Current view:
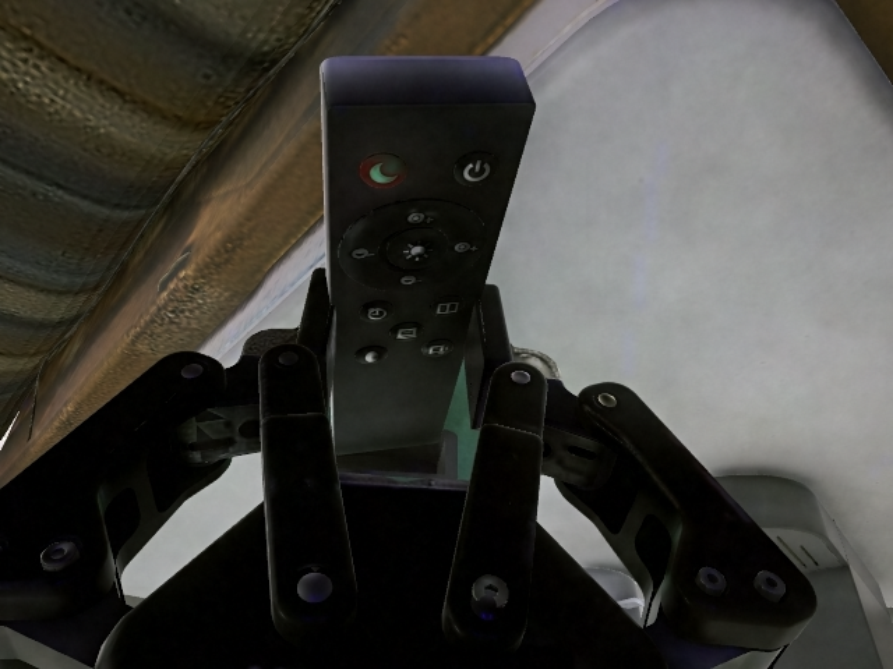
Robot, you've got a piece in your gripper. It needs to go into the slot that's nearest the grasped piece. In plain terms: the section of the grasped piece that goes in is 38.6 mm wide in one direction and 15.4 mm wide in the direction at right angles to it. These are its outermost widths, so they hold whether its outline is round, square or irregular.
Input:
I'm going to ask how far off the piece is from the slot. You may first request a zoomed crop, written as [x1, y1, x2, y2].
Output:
[100, 100, 620, 620]
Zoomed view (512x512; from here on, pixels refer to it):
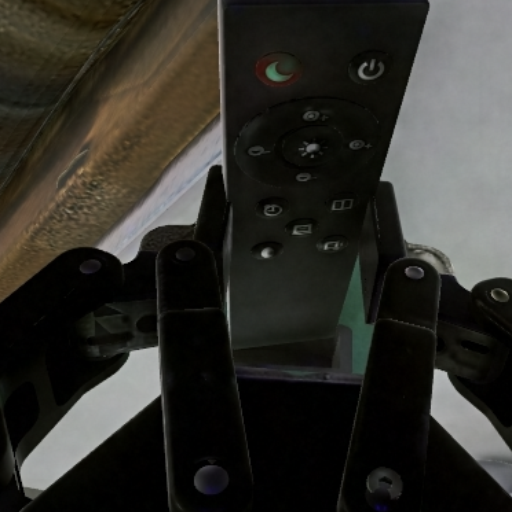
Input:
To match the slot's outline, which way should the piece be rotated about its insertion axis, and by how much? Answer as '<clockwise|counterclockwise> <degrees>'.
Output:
clockwise 11.4
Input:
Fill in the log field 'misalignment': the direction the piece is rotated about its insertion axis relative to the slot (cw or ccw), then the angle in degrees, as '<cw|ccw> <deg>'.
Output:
ccw 11.4
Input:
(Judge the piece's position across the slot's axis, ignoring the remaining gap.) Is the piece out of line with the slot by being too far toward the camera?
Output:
No
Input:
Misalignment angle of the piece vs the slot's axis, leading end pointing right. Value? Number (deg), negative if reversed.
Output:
0.2
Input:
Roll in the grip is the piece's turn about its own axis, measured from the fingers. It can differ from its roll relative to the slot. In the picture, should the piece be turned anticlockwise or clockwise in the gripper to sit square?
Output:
clockwise
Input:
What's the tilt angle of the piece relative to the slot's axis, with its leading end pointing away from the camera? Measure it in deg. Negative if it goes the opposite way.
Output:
3.0
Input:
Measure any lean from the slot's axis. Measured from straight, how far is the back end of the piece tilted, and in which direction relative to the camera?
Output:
3.0°, toward the camera
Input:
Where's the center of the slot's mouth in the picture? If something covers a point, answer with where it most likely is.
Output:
(285, 343)
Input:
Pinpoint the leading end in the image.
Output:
(280, 325)
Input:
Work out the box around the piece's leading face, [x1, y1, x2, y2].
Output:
[227, 304, 334, 350]
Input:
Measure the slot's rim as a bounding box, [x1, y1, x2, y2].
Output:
[227, 318, 340, 368]
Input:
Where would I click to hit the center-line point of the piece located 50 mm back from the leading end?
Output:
(289, 256)
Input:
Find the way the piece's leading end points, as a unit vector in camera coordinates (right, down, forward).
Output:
[-0.13, 0.55, 0.83]
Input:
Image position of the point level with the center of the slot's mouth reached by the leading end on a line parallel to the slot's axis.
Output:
(280, 326)
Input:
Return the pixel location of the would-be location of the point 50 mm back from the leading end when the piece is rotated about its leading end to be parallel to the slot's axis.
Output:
(291, 250)
